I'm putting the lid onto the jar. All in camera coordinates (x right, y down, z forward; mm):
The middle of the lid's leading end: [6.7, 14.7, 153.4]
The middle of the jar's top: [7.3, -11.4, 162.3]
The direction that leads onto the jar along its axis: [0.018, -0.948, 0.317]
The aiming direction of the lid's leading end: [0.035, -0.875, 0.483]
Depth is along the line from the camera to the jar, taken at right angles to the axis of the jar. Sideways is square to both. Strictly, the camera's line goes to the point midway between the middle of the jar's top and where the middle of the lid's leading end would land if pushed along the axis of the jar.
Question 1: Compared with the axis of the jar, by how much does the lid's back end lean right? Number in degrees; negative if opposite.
-1
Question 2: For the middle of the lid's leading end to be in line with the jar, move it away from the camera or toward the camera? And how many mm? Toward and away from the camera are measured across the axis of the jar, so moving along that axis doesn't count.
away, 0.1 mm
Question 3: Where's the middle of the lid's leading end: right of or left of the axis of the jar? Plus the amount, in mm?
left, 0.2 mm
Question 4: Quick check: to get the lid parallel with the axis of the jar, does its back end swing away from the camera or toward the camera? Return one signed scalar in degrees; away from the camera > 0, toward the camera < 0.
10
